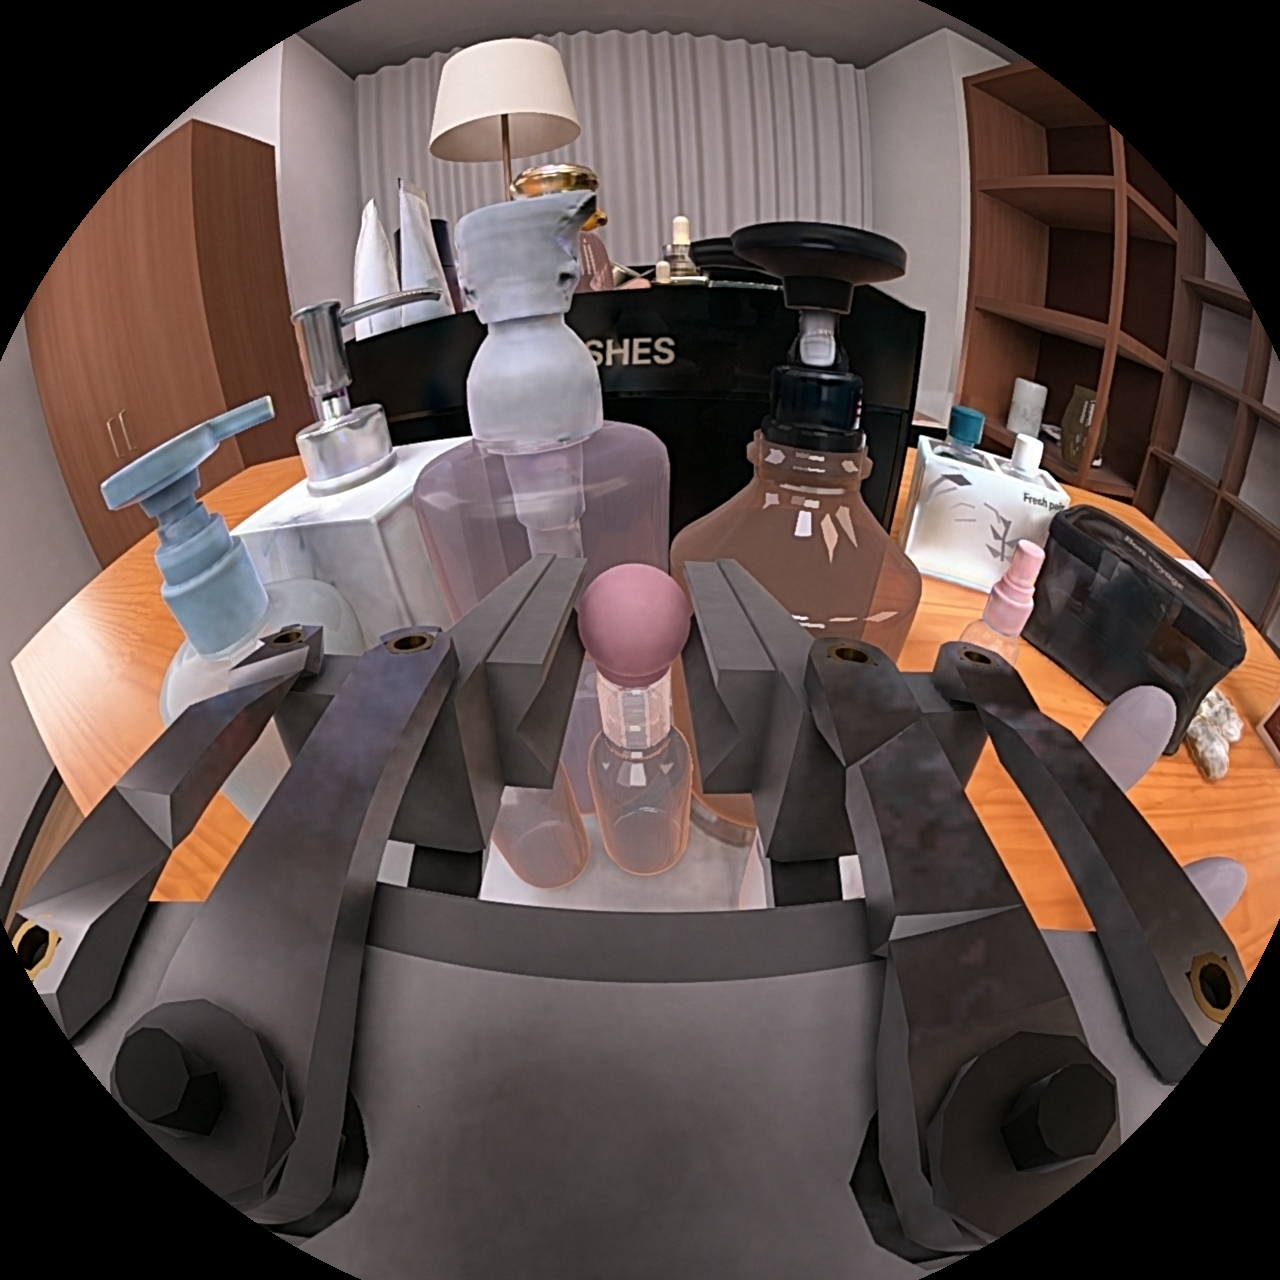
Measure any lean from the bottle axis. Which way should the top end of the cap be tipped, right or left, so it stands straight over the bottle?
It should be tipped left.
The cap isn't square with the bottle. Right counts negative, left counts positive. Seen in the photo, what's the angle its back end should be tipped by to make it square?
4°
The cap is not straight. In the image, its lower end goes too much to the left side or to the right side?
left
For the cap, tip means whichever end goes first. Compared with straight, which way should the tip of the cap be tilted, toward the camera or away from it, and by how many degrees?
Toward the camera, 10°
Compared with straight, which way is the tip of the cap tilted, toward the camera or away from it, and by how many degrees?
Away from the camera, 10°
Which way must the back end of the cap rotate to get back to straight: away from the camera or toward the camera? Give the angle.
Away from the camera, 10°
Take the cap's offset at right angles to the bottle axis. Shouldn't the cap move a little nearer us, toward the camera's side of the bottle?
Yes
